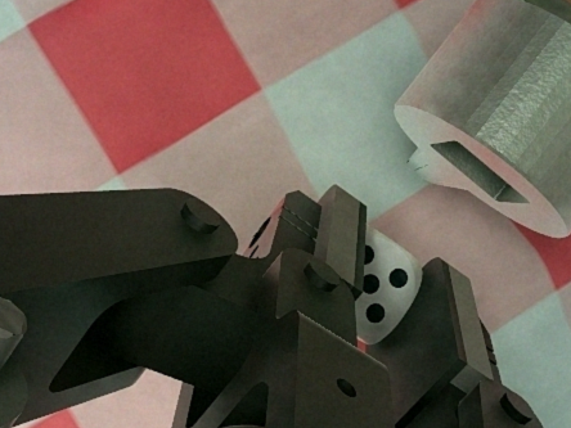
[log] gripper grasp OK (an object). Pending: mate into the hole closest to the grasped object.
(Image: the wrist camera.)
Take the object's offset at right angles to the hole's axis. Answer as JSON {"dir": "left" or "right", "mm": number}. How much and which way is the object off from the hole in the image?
{"dir": "left", "mm": 6}
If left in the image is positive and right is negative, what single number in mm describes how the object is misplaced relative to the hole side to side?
+6 mm
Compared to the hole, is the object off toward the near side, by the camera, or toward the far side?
Toward the near side, 13 mm.
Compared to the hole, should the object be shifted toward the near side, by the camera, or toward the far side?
Toward the far side, 13 mm.
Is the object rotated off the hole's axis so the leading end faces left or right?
left
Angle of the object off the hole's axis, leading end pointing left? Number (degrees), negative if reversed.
4.7
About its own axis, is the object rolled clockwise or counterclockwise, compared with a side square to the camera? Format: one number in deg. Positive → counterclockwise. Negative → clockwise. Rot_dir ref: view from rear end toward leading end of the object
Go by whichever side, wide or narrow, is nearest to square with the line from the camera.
-14.1
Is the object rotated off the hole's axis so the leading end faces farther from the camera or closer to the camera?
farther
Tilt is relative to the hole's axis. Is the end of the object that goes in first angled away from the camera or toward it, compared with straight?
away
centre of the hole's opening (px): [478, 172]
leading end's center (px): [383, 241]
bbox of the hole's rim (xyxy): [428, 140, 532, 203]
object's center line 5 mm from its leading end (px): [368, 264]
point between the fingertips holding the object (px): [366, 285]
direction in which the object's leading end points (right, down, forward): [0.55, -0.83, 0.06]
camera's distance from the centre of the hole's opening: 18.4 cm
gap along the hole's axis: 24 mm
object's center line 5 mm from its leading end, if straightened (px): [366, 262]
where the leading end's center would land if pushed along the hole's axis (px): [461, 141]
